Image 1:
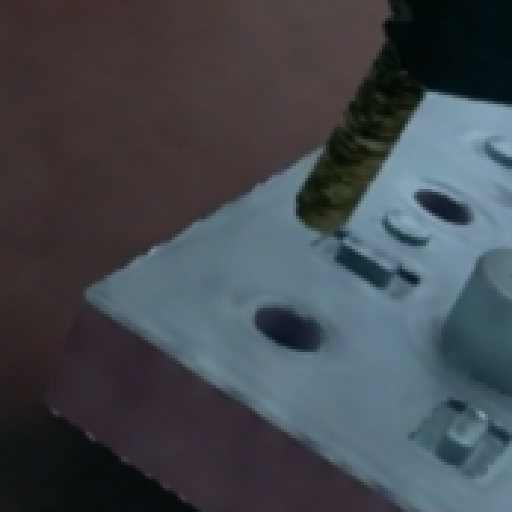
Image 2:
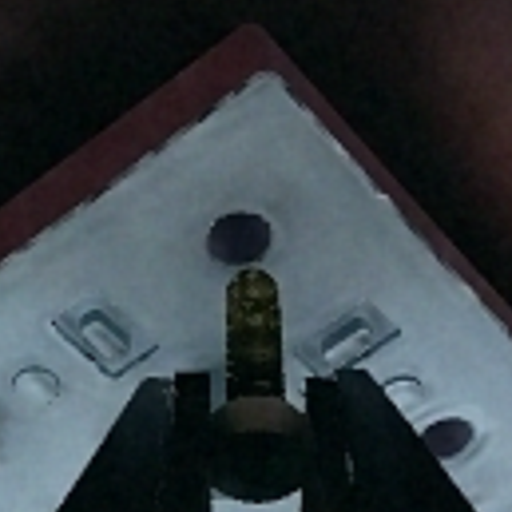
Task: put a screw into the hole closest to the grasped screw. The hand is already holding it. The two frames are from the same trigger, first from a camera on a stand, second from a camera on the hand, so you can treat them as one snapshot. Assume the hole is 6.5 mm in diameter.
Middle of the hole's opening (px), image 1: [288, 326]
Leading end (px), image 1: [314, 220]
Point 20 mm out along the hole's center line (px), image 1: [383, 134]
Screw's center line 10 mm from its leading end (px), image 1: [370, 126]
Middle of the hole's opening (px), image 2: [239, 240]
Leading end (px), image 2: [251, 283]
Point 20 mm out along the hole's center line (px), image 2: [266, 364]
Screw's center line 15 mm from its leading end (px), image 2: [254, 388]
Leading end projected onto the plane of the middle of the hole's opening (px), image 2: [237, 218]
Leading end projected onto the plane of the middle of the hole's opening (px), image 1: [264, 326]
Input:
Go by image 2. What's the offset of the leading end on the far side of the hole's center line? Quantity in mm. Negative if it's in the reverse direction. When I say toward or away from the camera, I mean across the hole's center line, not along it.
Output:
-2.7
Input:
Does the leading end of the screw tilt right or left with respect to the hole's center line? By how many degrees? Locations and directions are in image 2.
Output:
6° right
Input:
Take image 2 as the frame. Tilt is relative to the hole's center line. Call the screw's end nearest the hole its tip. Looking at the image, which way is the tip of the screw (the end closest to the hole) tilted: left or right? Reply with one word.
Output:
right
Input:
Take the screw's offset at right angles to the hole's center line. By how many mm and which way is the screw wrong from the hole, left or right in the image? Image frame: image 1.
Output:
2.0 mm left
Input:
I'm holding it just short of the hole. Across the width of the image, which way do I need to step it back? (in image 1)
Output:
To the right.
